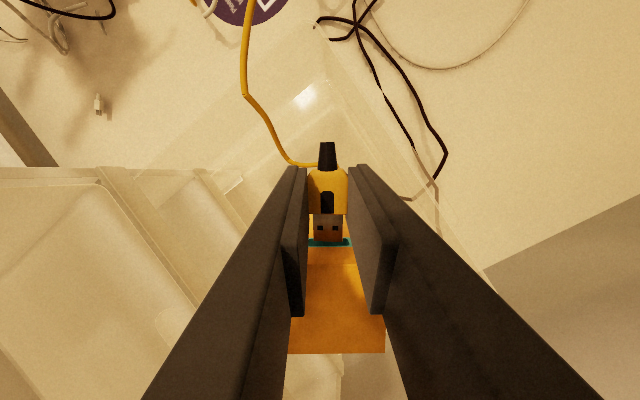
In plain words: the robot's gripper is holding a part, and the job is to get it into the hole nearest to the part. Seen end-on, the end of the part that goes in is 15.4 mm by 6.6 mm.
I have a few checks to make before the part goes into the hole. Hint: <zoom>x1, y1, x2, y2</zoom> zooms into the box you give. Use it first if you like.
<zoom>230, 120, 390, 280</zoom>
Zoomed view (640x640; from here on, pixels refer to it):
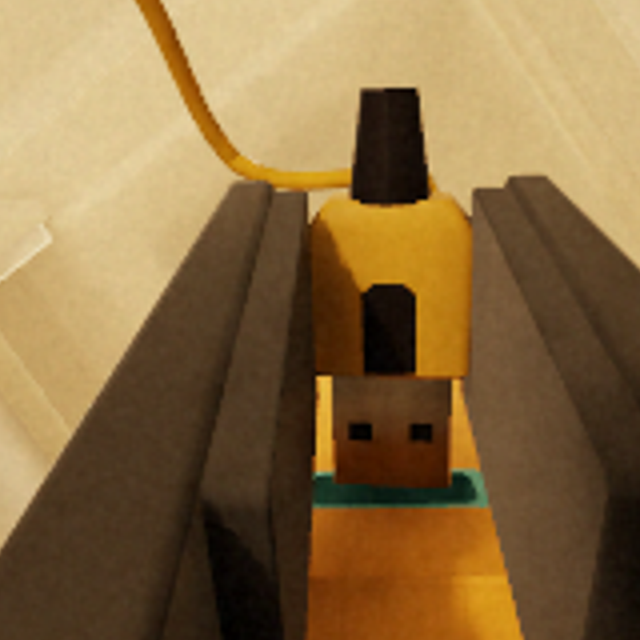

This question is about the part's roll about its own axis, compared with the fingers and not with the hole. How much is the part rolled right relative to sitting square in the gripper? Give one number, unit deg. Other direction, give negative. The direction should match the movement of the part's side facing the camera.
-6.3

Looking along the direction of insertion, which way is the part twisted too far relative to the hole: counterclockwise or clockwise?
clockwise

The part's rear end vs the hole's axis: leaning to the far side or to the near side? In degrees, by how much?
near side, 9.5°

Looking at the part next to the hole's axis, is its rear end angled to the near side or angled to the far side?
near side

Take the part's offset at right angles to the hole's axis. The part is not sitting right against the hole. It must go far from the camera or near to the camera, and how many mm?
Far from the camera, by 3.4 mm.

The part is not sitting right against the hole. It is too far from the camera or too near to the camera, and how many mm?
Too near to the camera, by 3.4 mm.
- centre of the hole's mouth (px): (393, 487)
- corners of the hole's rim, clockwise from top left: (313, 474), (468, 472), (481, 502), (308, 505)
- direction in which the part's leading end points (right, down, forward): [0.02, 0.95, 0.31]
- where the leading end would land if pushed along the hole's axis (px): (392, 499)
